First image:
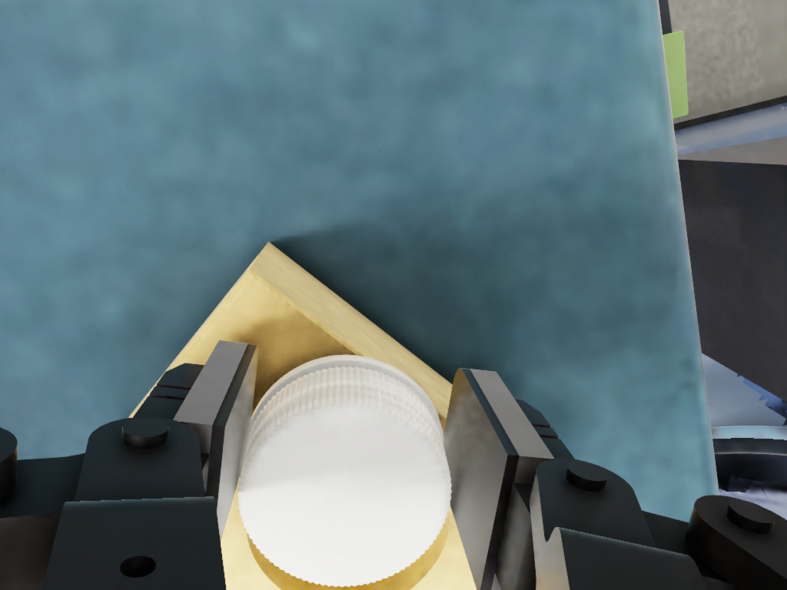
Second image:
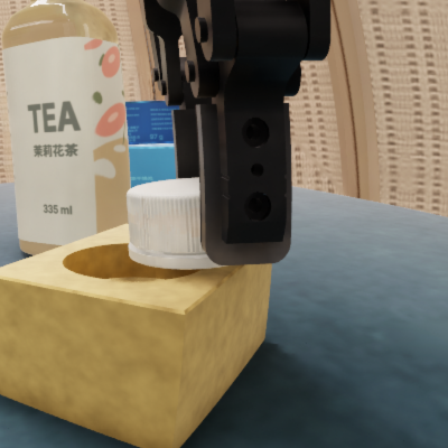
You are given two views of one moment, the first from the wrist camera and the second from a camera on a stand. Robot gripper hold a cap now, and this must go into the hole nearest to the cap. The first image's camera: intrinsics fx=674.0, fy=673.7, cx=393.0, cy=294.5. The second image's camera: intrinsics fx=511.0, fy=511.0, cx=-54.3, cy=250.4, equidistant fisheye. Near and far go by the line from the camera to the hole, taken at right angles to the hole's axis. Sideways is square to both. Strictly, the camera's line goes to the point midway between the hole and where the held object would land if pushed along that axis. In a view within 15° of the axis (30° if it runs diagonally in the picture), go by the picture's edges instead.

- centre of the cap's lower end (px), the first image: (345, 445)
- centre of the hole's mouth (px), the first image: (349, 522)
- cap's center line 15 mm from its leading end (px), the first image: (346, 488)
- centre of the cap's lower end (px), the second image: (193, 250)
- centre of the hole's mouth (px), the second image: (135, 259)
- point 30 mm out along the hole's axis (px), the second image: (132, 150)
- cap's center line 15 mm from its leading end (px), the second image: (190, 198)
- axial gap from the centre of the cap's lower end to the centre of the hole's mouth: 1 mm
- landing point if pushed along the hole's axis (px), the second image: (193, 255)
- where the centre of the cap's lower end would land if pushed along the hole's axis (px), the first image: (345, 441)

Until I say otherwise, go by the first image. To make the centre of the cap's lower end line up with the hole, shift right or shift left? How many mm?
0 mm

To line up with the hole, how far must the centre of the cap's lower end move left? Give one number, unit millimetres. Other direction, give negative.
0

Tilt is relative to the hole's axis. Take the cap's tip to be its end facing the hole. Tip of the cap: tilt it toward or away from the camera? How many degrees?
Away, 4°

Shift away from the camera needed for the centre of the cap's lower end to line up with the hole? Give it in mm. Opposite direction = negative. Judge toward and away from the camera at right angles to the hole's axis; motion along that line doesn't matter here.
18

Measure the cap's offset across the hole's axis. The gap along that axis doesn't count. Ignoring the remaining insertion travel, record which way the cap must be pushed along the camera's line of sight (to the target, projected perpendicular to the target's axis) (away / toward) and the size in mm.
Away, 18 mm

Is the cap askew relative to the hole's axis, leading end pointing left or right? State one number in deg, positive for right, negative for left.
0
